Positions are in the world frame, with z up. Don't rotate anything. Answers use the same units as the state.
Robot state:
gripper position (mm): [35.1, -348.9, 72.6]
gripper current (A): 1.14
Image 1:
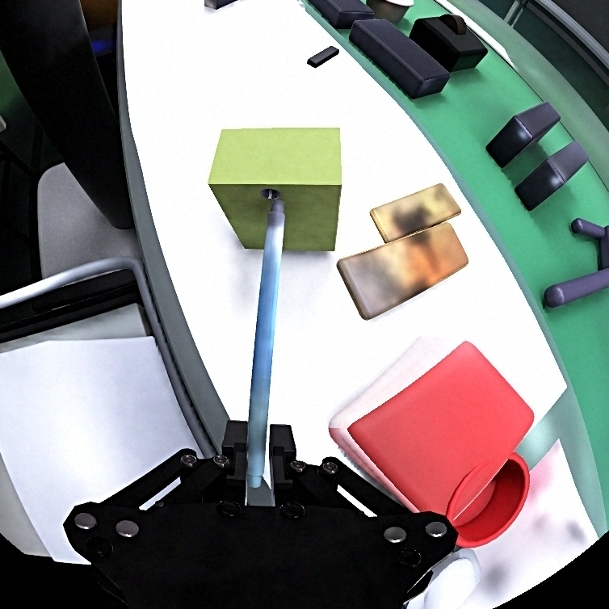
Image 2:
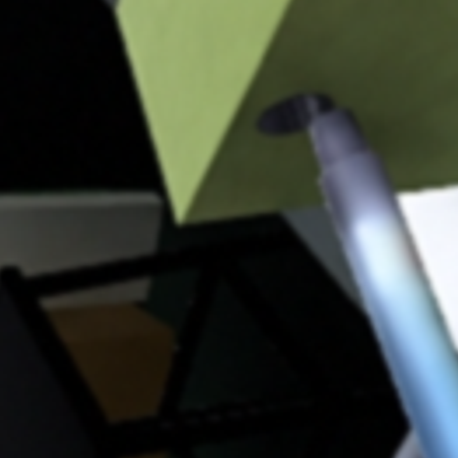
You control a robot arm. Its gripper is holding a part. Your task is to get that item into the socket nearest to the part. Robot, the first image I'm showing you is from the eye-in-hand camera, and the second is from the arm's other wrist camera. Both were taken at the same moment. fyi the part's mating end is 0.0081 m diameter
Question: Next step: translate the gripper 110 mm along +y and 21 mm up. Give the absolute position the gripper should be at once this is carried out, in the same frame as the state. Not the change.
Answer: [35.1, -238.9, 93.6]
